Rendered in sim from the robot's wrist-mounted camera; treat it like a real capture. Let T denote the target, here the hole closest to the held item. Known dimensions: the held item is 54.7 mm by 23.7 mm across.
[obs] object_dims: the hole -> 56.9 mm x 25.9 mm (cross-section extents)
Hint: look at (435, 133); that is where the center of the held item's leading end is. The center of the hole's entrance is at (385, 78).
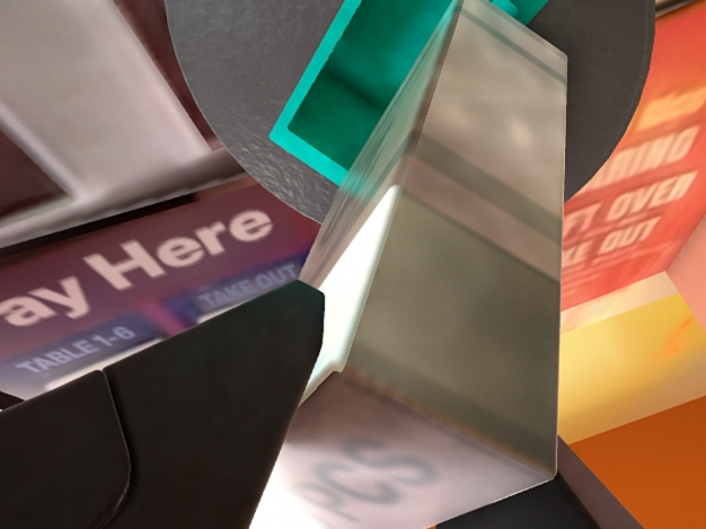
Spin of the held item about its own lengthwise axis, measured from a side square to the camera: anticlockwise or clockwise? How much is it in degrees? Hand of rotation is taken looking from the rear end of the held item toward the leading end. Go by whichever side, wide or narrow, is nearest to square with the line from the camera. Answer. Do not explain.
clockwise, 18°

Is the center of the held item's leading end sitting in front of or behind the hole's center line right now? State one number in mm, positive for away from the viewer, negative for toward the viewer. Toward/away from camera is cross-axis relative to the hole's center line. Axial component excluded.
+1.2

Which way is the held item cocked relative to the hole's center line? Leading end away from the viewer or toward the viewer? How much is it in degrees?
away, 4°

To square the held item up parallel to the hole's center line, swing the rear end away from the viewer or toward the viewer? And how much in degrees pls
away, 4°

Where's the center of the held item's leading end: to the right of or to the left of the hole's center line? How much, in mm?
right, 14.9 mm

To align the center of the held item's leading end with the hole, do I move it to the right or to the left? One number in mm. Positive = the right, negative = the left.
-14.9

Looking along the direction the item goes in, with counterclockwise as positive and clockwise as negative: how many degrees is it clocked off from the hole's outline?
5°

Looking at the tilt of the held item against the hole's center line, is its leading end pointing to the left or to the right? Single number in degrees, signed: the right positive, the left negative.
-1

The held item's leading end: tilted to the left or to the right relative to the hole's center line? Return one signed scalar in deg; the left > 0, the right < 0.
+1

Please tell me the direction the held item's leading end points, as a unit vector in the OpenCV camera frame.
[0.25, -0.75, 0.62]

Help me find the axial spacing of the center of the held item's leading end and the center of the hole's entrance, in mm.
9.5 mm

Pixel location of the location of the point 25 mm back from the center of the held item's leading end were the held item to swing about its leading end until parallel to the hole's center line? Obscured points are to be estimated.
(409, 209)

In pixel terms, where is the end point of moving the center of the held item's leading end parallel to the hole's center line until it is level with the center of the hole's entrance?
(443, 109)

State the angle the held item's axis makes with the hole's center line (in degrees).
4°
